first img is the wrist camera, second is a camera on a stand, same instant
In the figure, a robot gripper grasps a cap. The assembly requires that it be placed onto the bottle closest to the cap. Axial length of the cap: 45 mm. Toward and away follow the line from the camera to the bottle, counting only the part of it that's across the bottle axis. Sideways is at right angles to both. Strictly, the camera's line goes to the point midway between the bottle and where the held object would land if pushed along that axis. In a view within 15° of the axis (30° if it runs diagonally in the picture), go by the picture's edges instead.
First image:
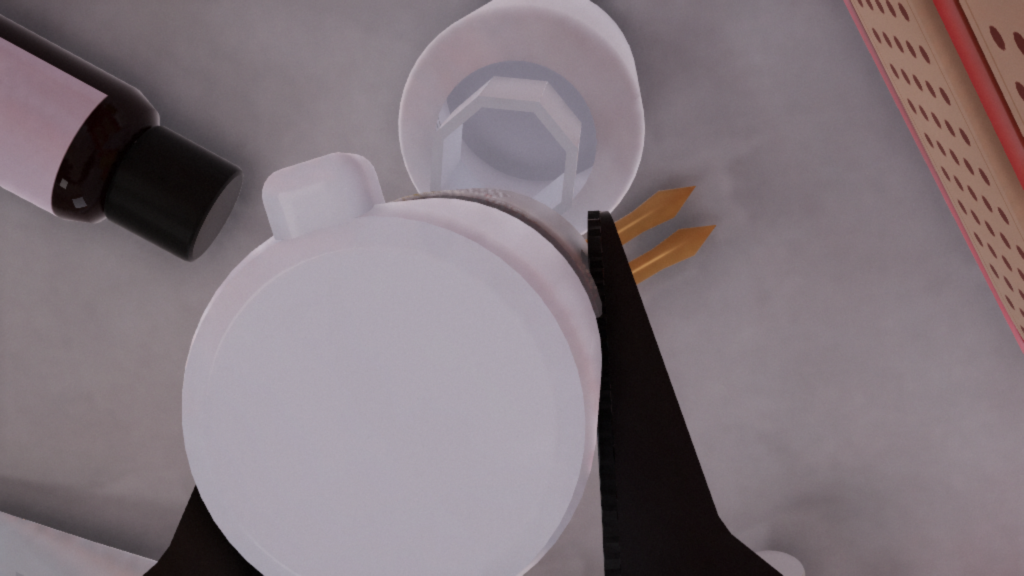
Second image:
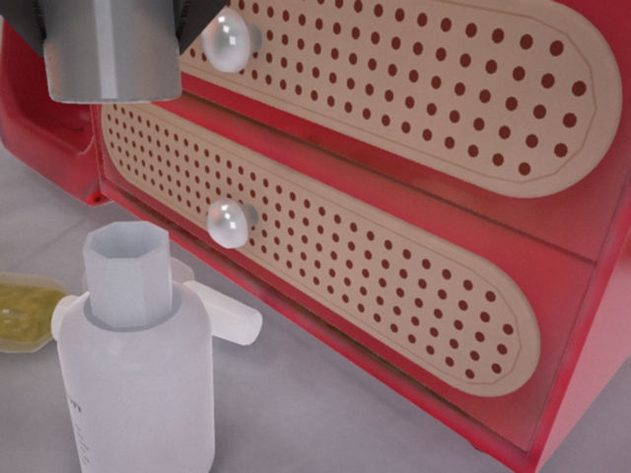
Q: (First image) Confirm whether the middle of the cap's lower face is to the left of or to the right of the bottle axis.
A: Right

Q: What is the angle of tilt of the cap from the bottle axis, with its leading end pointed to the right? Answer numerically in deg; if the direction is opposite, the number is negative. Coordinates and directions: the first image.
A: 5

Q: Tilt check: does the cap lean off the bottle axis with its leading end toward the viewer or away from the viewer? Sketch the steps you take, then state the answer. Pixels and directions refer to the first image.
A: If it were straight, the cap would be seen about 22° from end-on
It's seen about 11° from end-on
Its tail end leans 22 - 11 = 11° toward the viewer, so its leading end points away from the viewer
=> Away

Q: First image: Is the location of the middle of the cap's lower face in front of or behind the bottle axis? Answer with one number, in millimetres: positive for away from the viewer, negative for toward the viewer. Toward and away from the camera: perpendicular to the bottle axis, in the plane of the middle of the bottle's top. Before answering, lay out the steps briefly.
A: The first image: leading end at [484, 314], bottle at [502, 171]
The second image: leading end at [118, 99], bottle at [127, 240]
Let g be the gap along the axis, d the offset away from the first image's camera, and s the offset to the right in the first image
s ≈ 3.8 mm
In the first image it looks 13.6 mm out along the axis: 0.24 g + 0.97 d - 0.06 s = 13.6
In the second image it looks 28.2 mm out along the axis: 0.87 g - 0.45 d - 0.21 s = 28.2
Solving: g = 36.1 mm, d = 5.3 mm
=> 5.3
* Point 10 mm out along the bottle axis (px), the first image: [494, 189]
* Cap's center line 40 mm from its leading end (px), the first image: [396, 404]
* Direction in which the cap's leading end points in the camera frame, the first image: [0.10, -0.11, 0.99]
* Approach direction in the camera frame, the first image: [0.09, -0.33, 0.94]
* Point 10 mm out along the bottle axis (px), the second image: [123, 202]
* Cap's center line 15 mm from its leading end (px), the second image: [110, 19]
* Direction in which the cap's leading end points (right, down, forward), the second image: [0.00, 0.95, 0.30]
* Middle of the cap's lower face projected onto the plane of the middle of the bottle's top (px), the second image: [134, 253]
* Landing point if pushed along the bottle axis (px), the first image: [516, 217]
